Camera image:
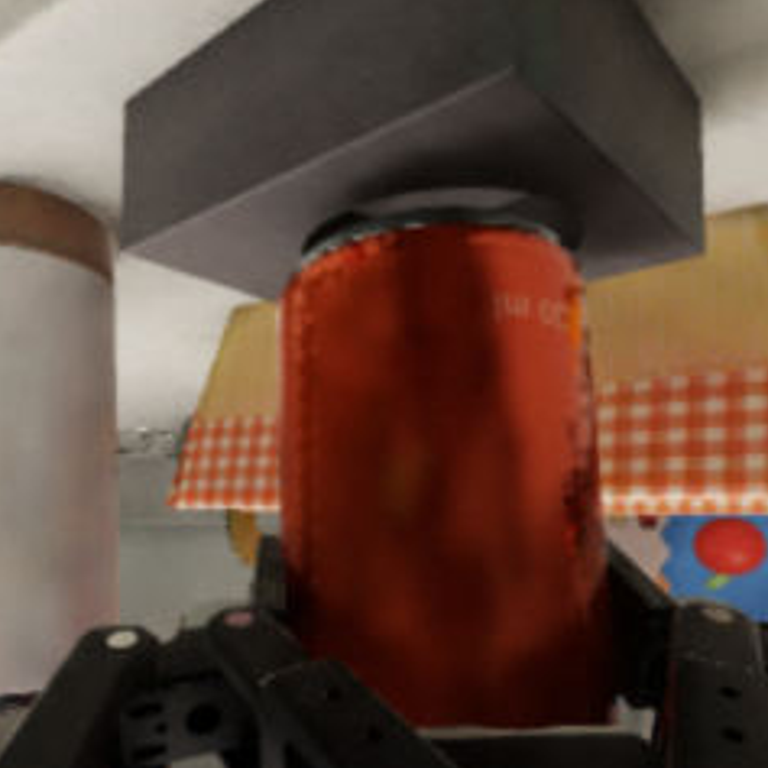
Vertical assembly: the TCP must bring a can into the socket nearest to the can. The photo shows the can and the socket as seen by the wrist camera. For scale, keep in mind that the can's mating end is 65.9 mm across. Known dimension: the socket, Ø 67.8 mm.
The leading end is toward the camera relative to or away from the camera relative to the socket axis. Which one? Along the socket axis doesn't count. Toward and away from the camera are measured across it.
Toward

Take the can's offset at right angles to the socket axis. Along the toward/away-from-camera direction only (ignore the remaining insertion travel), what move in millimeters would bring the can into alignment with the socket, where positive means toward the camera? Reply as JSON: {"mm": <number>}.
{"mm": -18.3}

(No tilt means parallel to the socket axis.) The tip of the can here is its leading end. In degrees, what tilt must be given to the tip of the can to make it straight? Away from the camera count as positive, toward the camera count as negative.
-4°

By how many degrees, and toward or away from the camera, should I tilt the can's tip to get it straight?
4 degrees, toward the camera.

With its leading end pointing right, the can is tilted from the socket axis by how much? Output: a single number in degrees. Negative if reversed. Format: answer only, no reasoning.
-3

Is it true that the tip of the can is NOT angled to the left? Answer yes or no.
no
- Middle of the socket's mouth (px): x=437, y=252
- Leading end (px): x=422, y=264
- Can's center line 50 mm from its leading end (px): x=432, y=483
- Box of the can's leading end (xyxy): [300, 199, 551, 310]
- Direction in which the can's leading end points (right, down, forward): [-0.02, -0.99, 0.15]
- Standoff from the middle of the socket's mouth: 9.6 mm
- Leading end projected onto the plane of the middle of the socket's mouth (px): x=422, y=222
